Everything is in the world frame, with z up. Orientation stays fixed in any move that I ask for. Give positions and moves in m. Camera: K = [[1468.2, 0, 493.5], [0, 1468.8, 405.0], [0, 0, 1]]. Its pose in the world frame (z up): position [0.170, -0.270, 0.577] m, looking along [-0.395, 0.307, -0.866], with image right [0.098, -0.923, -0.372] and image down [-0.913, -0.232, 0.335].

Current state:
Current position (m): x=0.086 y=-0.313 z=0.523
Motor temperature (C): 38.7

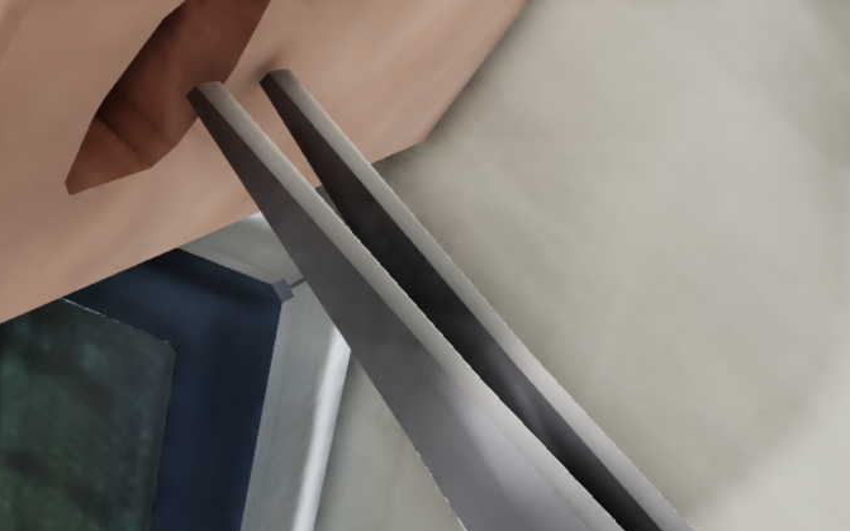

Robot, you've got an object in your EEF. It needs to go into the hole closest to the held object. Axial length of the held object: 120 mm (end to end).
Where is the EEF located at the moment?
x=0.086 y=-0.313 z=0.523

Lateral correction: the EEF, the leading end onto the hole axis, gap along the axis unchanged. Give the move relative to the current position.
x=0.000 y=0.000 z=0.006
